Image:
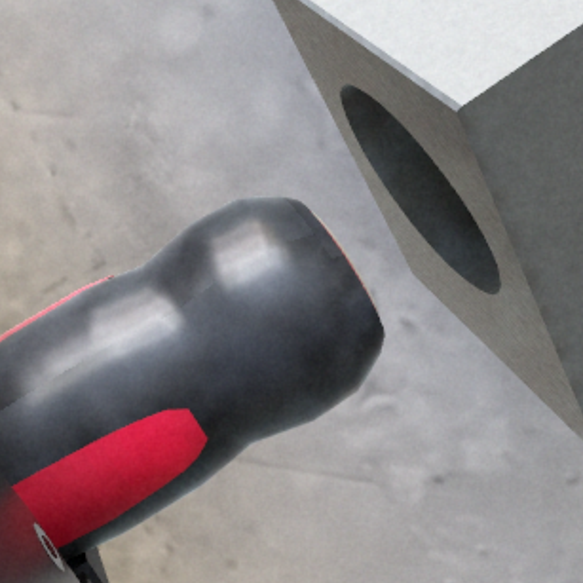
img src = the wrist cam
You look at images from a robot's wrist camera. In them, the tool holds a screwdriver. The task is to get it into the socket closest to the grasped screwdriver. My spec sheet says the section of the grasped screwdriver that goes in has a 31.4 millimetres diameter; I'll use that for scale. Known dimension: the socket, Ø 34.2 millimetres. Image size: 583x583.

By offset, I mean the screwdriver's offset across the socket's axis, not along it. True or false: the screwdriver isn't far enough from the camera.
True

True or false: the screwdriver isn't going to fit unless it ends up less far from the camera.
False

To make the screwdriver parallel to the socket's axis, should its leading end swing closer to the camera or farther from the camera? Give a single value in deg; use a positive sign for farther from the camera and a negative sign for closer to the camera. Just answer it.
-1

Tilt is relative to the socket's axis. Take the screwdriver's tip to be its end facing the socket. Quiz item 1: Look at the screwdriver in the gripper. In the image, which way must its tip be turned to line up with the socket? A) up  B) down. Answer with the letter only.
A

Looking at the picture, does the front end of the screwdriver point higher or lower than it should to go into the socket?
lower

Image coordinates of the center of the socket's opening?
(417, 190)

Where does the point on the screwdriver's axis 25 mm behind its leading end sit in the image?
(183, 361)

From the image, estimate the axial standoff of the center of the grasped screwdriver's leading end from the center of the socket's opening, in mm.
13.7

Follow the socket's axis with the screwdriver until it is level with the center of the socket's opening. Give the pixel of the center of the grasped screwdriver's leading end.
(433, 204)

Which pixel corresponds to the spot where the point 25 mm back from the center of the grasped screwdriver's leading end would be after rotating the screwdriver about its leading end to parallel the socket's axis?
(189, 369)

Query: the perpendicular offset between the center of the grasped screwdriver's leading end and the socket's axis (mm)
3.9
